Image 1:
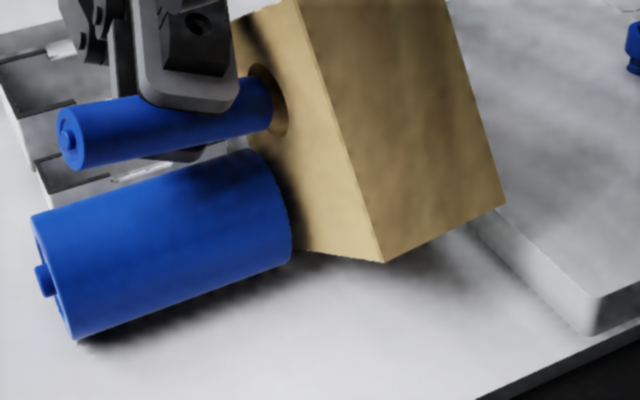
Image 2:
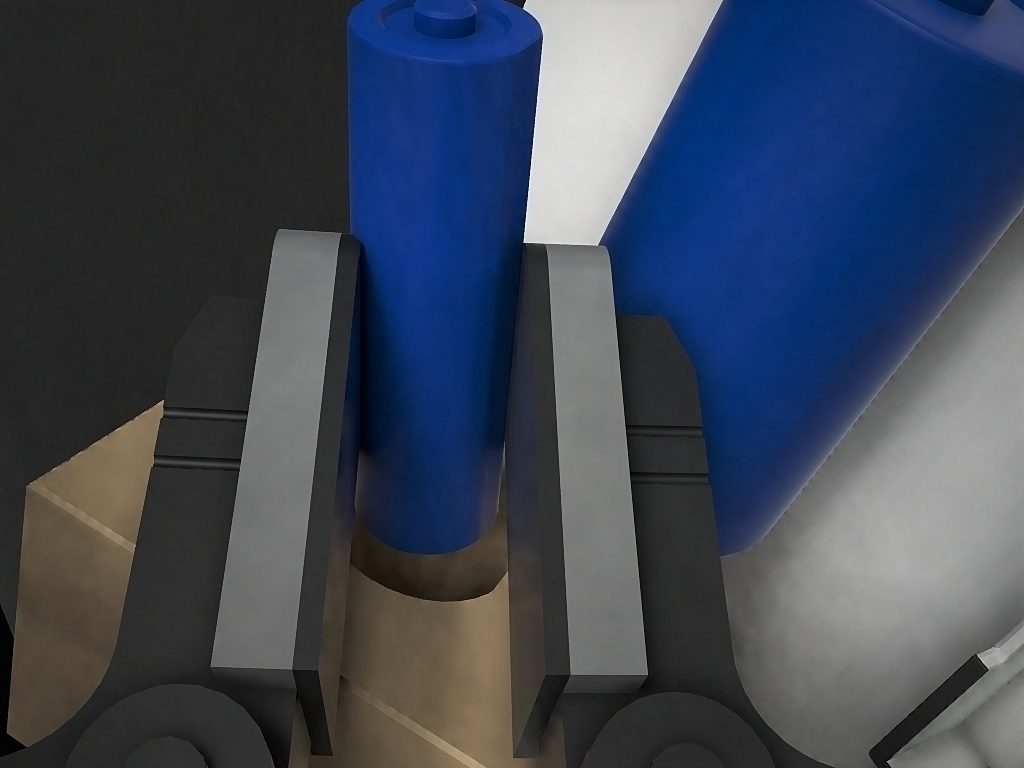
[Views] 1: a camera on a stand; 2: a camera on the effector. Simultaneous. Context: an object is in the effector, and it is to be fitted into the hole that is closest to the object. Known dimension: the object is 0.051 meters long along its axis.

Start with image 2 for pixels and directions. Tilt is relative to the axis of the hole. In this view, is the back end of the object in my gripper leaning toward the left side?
Yes
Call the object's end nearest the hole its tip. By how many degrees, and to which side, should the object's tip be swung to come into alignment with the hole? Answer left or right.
12 degrees, left
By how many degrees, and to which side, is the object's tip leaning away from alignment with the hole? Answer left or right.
12 degrees, right
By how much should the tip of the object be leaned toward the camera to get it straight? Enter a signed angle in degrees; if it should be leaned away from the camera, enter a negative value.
6°
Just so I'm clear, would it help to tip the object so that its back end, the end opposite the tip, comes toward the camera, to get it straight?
No
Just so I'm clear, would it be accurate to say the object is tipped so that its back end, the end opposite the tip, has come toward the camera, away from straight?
Yes
